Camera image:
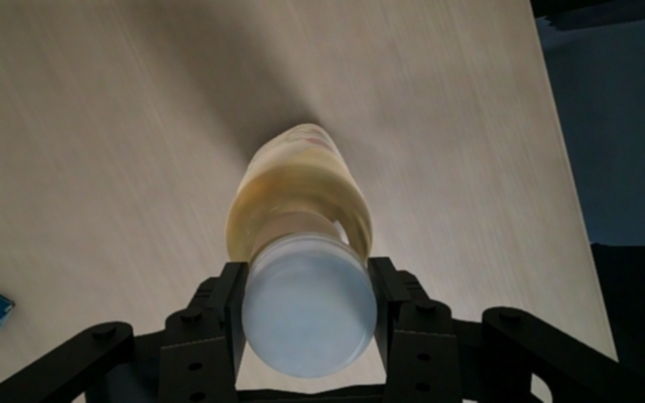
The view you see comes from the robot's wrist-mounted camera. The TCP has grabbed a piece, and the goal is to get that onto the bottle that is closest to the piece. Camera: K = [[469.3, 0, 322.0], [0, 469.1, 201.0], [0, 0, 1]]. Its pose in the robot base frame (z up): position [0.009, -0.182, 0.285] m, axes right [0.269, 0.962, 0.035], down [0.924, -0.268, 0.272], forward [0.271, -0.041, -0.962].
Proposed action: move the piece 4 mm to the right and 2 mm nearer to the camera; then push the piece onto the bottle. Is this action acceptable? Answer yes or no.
No. That move goes the wrong way. Tilt the piece's tail end 5 deg further from the camera, pivoting on its leading end. Shift the piece 4 mm to the left and 2 mm nearer to the camera. Then push it straight on.

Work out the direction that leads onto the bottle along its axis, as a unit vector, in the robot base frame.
[0.00, 0.00, -1.00]

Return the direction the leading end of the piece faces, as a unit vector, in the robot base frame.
[0.07, -0.03, -1.00]

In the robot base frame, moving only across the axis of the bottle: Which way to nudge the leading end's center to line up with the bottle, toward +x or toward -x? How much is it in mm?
-x, 3 mm

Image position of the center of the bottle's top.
(297, 281)

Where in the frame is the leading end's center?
(308, 291)

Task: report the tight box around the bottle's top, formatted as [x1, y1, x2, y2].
[245, 232, 350, 328]

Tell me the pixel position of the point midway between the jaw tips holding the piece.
(309, 293)

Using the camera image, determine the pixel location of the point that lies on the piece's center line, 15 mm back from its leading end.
(309, 311)

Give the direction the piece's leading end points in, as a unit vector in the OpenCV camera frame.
[-0.05, -0.19, 0.98]

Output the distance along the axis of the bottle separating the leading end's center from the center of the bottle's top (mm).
4 mm

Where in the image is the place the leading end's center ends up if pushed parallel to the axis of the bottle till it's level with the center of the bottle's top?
(308, 286)

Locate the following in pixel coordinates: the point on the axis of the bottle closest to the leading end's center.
(297, 287)
